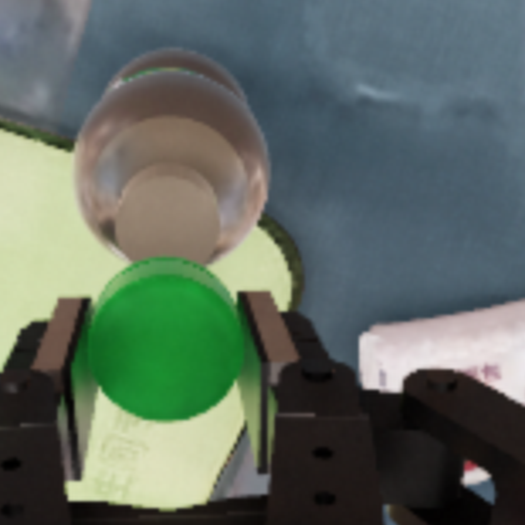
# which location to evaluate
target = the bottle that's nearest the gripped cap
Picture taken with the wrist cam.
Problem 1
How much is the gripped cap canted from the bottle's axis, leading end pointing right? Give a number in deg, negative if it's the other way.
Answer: -1
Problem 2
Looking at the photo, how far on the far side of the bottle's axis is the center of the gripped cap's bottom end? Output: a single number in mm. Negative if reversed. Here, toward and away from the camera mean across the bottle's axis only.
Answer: +11.5
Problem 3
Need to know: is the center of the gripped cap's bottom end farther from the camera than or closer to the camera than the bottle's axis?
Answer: Farther
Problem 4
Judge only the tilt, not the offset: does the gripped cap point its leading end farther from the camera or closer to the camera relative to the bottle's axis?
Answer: Farther
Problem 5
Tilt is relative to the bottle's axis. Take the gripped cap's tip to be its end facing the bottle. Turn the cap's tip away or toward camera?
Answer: toward
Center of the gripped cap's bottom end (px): (165, 326)
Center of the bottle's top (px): (167, 228)
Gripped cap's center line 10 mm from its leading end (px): (165, 341)
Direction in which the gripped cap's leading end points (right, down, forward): [-0.03, -0.13, 0.99]
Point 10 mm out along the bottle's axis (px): (166, 241)
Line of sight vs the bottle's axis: 18°
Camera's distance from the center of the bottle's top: 18.4 cm
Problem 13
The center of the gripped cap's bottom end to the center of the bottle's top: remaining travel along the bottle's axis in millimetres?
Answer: Can't tell exactly at this size: about 17 to 36 mm. A closer look would help.
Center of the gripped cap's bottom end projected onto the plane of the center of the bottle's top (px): (167, 272)
